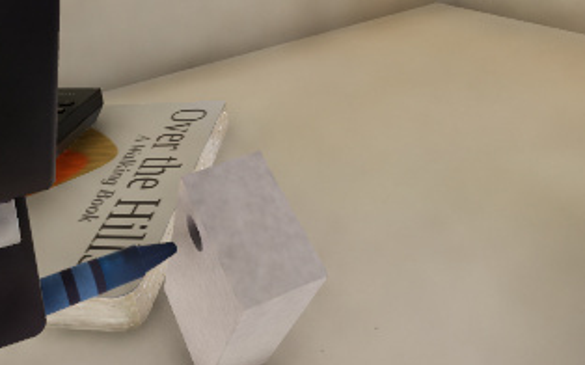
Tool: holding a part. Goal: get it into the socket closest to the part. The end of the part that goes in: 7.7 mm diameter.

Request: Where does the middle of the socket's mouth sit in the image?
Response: (194, 233)
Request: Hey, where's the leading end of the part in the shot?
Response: (176, 246)
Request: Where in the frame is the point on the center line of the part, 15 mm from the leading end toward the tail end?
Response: (115, 269)
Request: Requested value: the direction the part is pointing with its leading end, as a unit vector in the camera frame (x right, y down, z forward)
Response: [0.90, -0.27, 0.34]
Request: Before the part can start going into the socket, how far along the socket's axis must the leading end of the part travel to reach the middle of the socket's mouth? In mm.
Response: 4 mm
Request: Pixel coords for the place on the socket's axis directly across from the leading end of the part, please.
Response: (179, 238)
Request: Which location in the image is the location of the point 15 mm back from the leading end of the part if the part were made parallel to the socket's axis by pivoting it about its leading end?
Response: (115, 268)
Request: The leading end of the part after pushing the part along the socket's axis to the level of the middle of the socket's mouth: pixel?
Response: (191, 241)
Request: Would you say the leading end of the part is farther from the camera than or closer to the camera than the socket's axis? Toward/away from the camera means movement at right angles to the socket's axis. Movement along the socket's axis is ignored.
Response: Farther
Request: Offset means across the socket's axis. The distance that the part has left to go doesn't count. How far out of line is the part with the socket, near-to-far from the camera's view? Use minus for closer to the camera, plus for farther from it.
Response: +6 mm
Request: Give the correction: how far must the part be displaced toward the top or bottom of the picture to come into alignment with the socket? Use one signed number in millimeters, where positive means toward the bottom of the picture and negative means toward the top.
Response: -1 mm
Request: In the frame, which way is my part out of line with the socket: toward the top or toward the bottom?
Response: bottom
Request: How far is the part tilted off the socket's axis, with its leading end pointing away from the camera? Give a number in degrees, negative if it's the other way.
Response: 1
